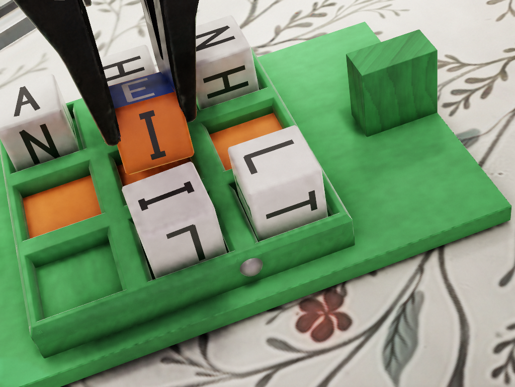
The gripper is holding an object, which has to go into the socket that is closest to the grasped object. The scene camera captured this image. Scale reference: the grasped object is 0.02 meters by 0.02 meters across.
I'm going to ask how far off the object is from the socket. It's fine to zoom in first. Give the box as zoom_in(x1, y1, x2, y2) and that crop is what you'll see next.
zoom_in(40, 50, 250, 260)
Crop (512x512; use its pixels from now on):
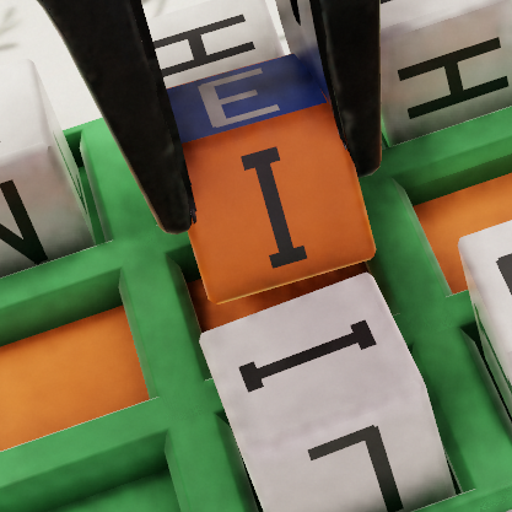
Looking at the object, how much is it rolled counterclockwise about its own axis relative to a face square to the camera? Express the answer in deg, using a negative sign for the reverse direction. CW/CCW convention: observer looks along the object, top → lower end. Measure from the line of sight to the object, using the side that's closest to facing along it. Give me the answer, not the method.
2
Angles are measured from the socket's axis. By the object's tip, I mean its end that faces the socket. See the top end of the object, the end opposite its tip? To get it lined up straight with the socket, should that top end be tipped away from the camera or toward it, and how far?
Toward the camera, 15 degrees.
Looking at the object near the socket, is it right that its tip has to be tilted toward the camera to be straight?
No
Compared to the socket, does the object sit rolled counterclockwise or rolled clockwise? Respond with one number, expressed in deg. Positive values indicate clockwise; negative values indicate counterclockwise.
0
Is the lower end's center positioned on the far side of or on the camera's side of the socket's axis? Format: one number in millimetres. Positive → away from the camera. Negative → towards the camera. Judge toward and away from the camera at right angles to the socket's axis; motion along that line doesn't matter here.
0.3
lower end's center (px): [282, 250]
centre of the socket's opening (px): [279, 281]
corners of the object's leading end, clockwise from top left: [190, 240], [347, 194], [379, 260], [211, 310]
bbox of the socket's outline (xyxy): [166, 191, 397, 377]
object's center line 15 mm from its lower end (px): [250, 136]
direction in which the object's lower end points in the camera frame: [0.19, 0.85, 0.50]
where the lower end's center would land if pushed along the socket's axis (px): [290, 275]
